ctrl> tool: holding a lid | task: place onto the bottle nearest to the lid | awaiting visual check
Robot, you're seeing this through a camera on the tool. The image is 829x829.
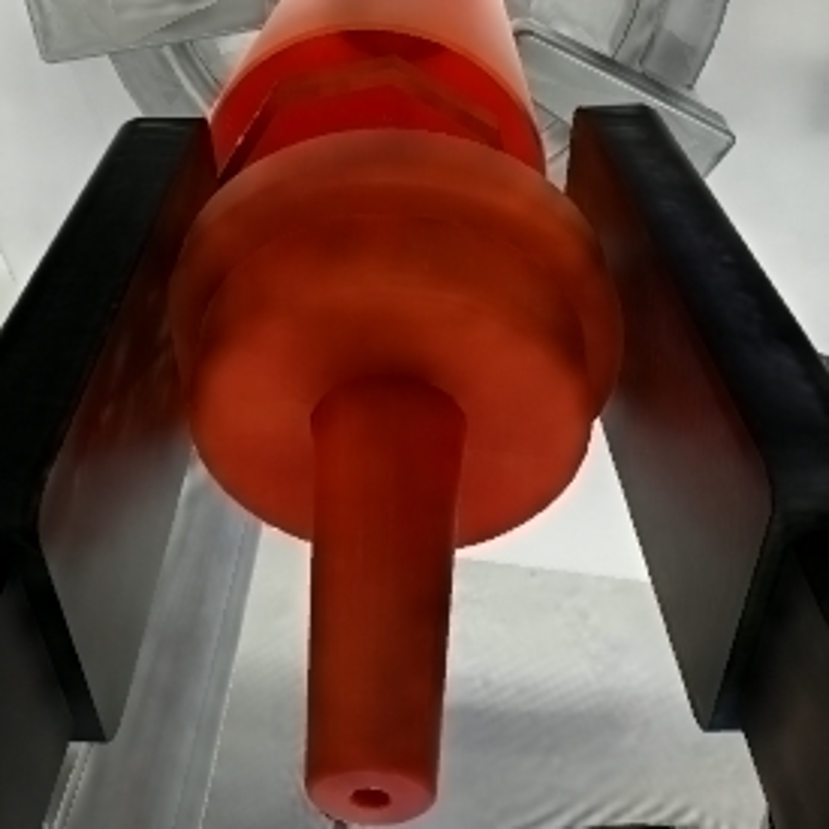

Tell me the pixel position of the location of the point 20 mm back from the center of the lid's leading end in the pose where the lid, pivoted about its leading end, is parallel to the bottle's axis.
(378, 536)
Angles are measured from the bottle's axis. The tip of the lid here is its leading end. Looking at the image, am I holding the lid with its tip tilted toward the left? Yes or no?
Yes
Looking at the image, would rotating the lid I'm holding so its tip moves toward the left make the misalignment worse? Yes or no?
Yes
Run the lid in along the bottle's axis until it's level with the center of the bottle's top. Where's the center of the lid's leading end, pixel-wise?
(395, 227)
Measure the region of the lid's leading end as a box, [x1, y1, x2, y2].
[176, 121, 607, 452]
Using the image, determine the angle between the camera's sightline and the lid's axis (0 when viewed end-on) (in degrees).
44°
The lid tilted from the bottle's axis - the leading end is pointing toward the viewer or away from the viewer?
toward
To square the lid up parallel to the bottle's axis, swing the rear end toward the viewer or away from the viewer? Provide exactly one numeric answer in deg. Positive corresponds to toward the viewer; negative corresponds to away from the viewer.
5
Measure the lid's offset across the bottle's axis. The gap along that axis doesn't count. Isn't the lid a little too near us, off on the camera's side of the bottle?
No
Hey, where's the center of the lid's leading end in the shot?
(390, 306)
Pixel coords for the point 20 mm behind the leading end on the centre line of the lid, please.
(391, 556)
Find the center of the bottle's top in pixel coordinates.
(368, 211)
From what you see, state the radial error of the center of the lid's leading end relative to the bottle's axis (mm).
3 mm
